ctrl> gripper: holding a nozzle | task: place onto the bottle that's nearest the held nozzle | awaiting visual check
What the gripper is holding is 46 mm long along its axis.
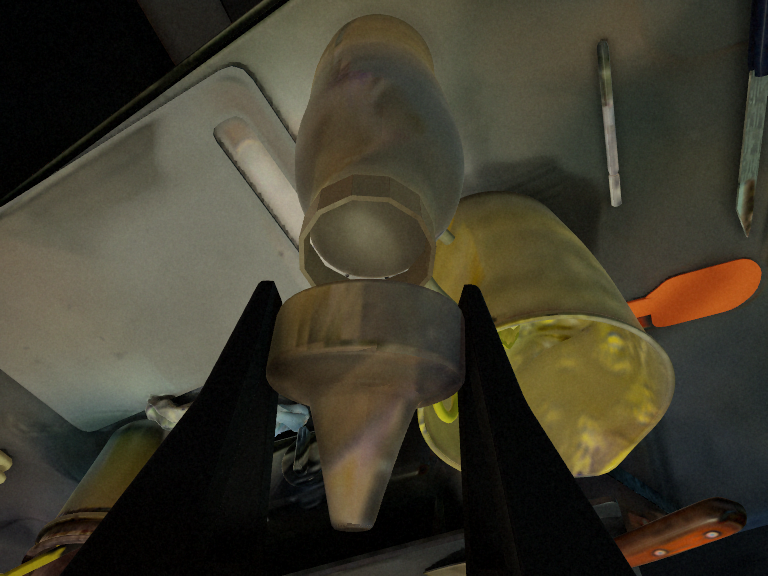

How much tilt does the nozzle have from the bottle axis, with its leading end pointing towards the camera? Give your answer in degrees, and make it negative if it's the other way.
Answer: +23
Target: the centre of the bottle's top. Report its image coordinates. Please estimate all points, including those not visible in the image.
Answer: (367, 257)
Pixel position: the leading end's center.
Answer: (370, 320)
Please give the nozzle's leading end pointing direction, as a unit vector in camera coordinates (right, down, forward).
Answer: [0.01, -0.85, 0.52]
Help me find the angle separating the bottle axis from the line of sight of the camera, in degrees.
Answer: 32
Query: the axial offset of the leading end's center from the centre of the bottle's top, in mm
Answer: 28.2
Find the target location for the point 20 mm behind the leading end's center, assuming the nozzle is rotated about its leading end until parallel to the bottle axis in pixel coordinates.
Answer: (368, 380)
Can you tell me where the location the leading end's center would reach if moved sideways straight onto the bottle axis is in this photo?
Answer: (364, 320)
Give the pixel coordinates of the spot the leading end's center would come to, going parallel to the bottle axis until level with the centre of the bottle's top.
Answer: (372, 257)
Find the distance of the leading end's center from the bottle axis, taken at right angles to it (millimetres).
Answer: 1.6
